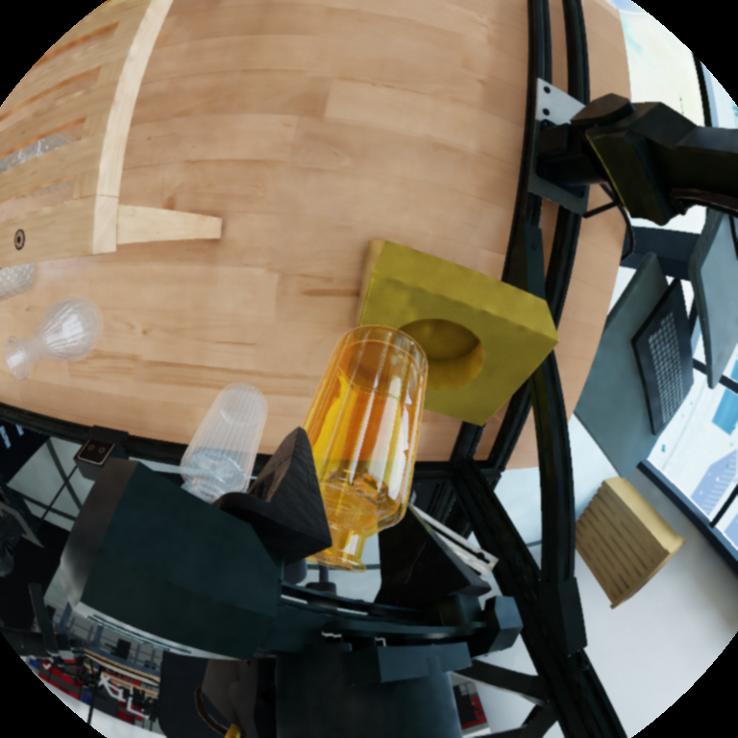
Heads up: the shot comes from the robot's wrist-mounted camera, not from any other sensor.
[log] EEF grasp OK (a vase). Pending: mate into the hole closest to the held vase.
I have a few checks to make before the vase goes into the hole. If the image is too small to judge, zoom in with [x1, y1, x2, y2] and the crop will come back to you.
[170, 280, 550, 660]
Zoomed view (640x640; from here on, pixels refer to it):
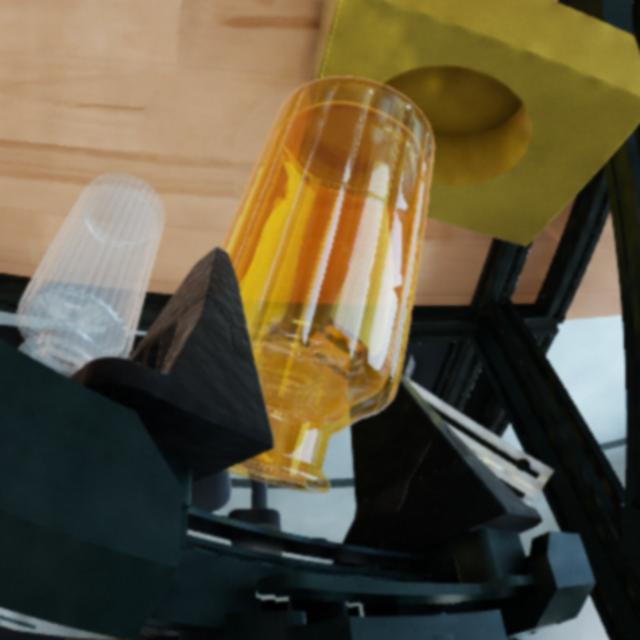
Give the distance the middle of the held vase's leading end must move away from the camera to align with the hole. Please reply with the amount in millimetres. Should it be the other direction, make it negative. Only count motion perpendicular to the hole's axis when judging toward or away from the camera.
-9.1
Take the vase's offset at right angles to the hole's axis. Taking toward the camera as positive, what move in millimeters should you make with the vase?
9.1 mm
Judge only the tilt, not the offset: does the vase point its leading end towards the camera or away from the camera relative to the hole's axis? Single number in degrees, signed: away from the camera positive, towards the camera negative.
1
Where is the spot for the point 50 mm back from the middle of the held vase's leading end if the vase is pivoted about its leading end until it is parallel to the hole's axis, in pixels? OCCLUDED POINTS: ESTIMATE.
(325, 245)
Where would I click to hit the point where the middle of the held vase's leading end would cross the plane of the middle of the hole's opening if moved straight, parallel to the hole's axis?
(356, 132)
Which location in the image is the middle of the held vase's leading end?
(355, 134)
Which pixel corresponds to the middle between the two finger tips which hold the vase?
(299, 308)
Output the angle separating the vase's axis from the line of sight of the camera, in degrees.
47°
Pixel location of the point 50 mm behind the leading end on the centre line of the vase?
(325, 244)
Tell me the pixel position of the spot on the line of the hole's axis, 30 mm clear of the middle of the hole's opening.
(439, 197)
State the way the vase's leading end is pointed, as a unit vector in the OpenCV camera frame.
[0.22, -0.73, 0.65]
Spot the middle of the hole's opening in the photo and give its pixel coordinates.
(446, 132)
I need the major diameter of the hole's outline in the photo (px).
168 px
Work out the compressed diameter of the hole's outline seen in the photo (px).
119 px
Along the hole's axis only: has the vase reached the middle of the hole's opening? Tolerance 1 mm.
Yes
